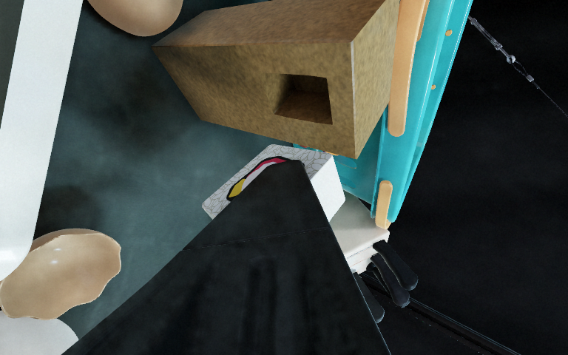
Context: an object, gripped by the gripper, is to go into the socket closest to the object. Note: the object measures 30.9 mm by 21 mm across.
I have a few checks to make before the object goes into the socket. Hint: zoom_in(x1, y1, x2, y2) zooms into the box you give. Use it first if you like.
zoom_in(190, 0, 510, 320)
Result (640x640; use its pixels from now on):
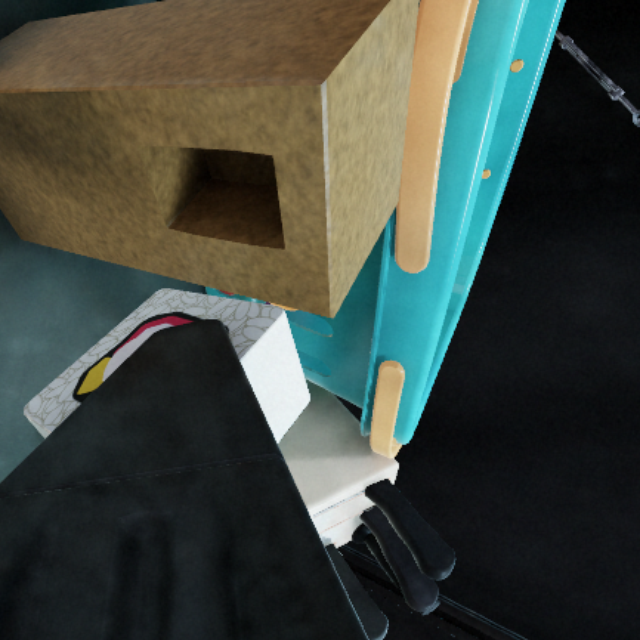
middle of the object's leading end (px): (233, 338)
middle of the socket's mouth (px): (210, 198)
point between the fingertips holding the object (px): (199, 376)
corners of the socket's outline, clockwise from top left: (135, 144), (272, 152), (285, 251), (167, 229)
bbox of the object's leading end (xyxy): [161, 286, 314, 396]
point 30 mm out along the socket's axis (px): (129, 294)
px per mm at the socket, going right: 4.7
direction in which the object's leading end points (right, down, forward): [0.64, -0.64, 0.43]
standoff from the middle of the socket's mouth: 25.1 mm
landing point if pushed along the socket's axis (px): (290, 252)

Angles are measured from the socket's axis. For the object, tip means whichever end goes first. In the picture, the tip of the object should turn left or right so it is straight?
left

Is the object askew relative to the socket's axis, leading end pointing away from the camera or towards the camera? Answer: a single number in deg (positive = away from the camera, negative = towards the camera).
1

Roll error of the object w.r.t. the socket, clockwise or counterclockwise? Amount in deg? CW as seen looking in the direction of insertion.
13 deg counterclockwise
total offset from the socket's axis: 20.8 mm
